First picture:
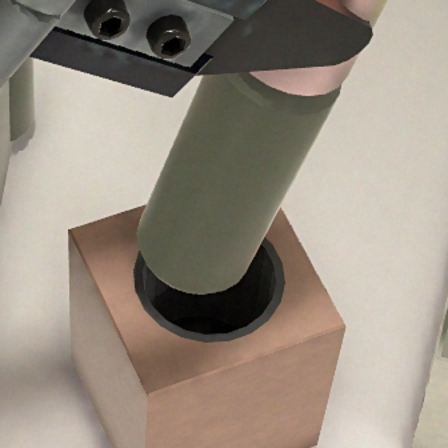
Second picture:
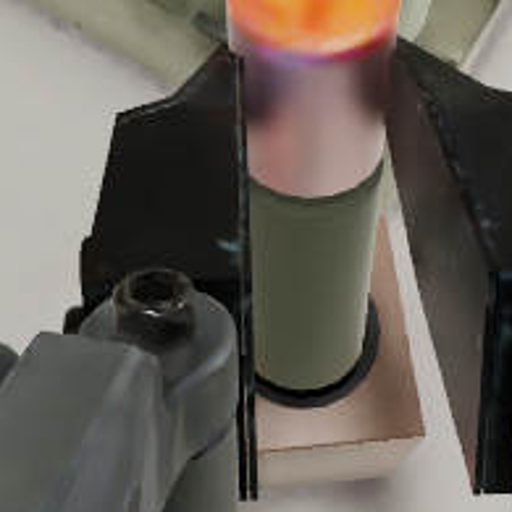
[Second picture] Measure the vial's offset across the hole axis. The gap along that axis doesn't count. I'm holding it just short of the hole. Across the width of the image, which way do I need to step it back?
To the right.
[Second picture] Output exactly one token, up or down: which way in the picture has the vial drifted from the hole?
down
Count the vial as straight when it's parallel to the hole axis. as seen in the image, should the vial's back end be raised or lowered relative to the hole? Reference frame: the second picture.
it should be lowered.
